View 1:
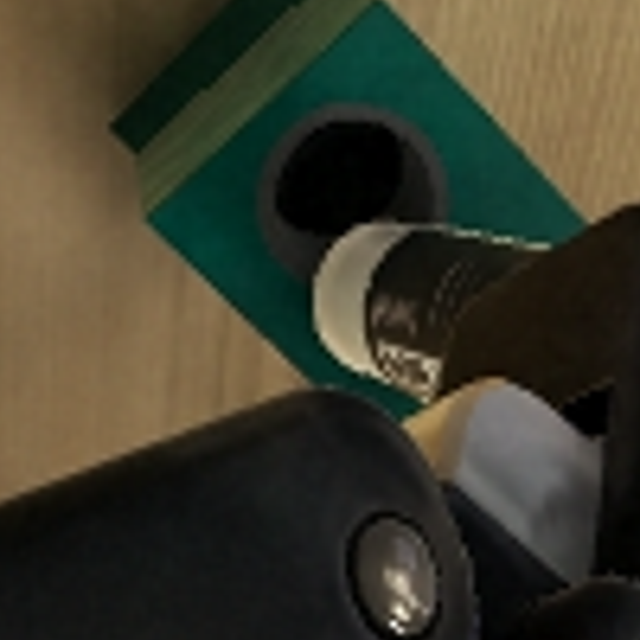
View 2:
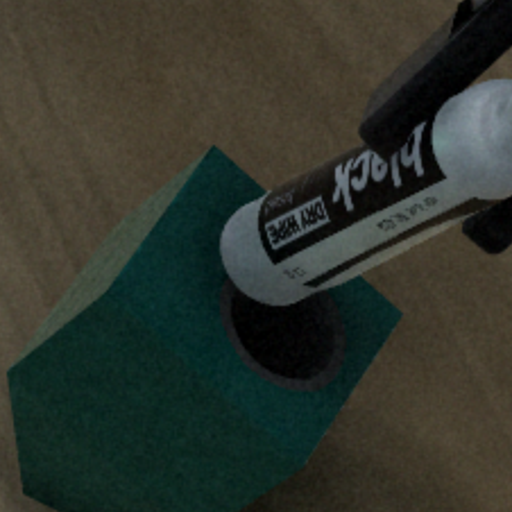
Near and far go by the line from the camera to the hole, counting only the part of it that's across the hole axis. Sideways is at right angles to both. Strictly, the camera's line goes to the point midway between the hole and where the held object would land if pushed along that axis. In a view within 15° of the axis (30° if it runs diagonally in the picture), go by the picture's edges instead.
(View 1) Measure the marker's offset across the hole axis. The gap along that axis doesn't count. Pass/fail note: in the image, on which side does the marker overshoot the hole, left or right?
Right

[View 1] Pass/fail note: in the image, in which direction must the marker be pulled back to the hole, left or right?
Left

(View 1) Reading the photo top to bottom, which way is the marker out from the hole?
Toward the bottom

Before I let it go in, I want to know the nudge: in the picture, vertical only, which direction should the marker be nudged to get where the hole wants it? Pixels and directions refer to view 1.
Up

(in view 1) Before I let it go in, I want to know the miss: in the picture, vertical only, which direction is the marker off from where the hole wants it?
Down

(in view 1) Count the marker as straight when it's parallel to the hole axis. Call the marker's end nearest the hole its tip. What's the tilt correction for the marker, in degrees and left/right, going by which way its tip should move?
10° right

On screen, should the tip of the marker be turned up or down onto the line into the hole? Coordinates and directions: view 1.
up

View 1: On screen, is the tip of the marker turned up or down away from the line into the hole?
down
